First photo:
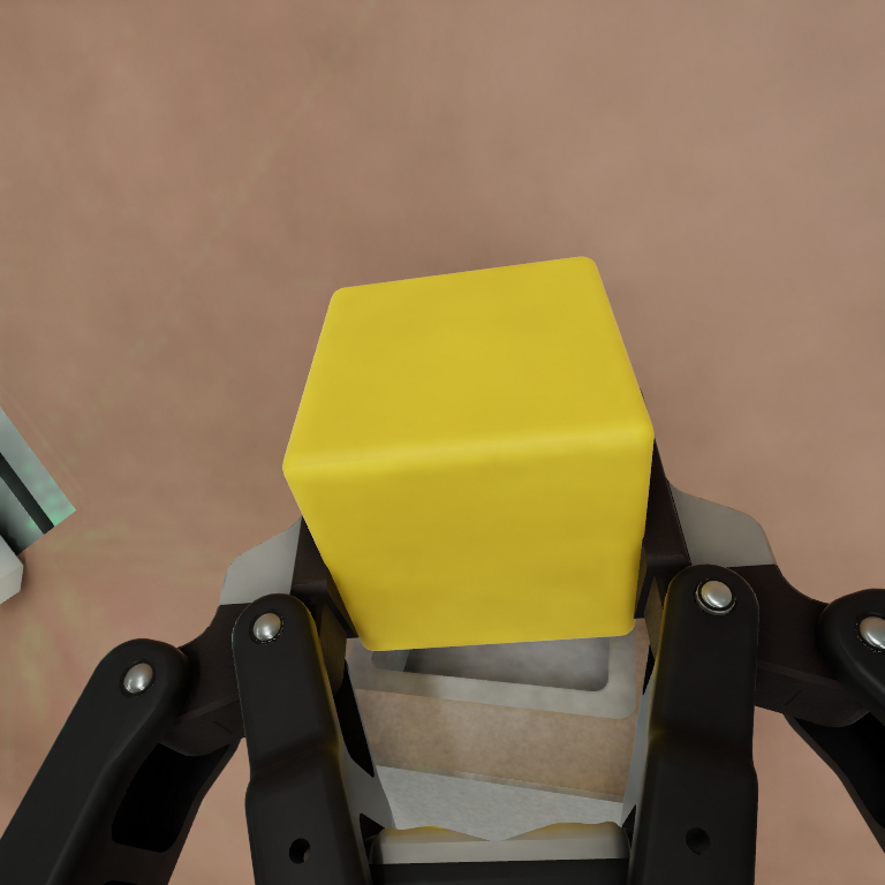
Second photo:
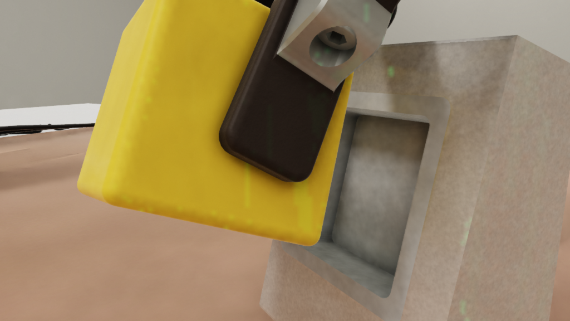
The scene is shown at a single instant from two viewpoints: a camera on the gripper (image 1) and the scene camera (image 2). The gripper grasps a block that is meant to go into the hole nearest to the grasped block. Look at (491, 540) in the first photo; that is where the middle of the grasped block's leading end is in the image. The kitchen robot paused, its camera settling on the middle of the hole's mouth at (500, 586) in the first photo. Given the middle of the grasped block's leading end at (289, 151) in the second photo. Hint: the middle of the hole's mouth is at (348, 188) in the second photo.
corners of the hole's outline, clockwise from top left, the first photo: (426, 513), (613, 517), (607, 693), (367, 667)
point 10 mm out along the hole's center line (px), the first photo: (495, 557)
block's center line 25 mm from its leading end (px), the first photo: (477, 456)
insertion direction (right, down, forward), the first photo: [0.18, 0.82, 0.55]
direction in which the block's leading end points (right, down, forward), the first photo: [0.15, 0.73, 0.67]
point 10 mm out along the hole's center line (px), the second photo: (324, 185)
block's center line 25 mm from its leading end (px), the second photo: (212, 125)
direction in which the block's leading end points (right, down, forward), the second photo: [0.83, 0.27, 0.50]
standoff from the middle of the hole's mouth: 24 mm
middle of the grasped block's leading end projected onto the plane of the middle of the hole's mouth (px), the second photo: (349, 161)
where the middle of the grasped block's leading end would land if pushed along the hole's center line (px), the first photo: (504, 614)
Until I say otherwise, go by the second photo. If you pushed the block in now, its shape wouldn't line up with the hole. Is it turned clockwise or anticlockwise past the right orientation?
It's turned anticlockwise past it.
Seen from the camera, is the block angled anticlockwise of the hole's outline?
Yes
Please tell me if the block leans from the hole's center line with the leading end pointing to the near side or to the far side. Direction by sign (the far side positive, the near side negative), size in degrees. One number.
-2.4
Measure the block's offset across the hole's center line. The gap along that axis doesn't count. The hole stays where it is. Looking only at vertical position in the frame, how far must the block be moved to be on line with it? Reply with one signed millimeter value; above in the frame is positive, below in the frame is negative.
-9 mm
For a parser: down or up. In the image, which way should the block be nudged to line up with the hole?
down
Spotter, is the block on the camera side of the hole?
No
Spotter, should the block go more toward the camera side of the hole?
Yes
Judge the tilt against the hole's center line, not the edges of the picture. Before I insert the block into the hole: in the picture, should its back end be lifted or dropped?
Dropped
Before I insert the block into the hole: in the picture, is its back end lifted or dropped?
Lifted
